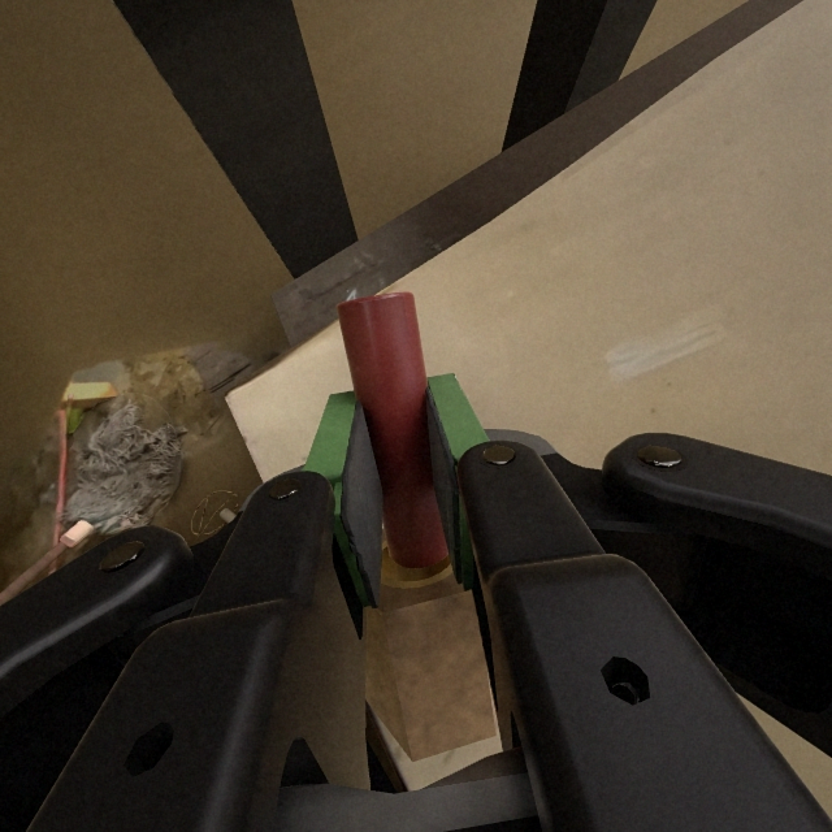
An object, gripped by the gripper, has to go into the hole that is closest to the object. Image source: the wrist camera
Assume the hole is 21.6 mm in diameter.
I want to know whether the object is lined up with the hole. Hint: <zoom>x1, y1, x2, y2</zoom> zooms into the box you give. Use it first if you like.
<zoom>320, 320, 630, 630</zoom>
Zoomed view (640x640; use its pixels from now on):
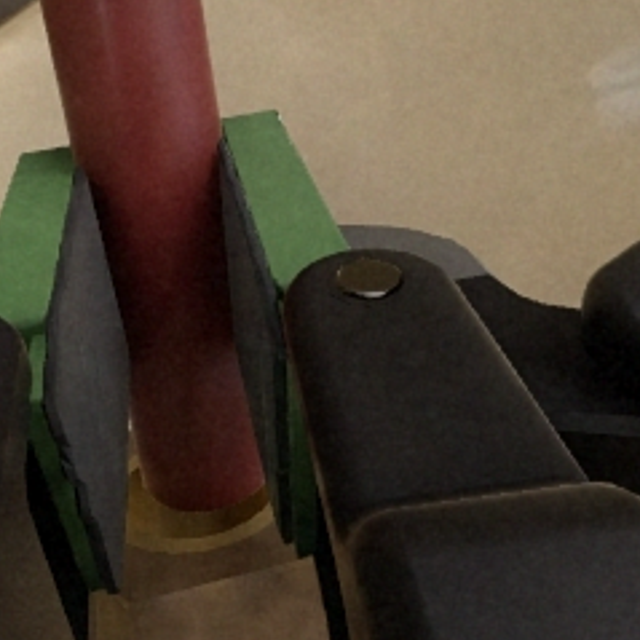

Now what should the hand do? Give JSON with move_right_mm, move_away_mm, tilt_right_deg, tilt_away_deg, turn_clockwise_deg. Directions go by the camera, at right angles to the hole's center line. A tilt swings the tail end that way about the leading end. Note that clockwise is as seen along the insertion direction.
{"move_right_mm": -1.6, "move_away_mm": 0.3, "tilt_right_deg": 1, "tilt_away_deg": 4, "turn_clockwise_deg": 0}

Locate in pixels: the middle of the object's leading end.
(208, 470)

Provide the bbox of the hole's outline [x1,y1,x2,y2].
[118, 439, 278, 539]

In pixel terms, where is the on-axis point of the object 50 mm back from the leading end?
(139, 100)

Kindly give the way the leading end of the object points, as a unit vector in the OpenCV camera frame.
[0.16, 0.95, 0.27]

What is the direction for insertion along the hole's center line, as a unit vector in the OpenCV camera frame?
[0.16, 0.97, 0.21]

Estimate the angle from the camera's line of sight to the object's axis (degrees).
54°

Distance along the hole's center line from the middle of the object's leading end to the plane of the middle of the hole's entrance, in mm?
2.0 mm

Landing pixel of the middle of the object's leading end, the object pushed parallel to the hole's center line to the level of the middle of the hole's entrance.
(210, 483)
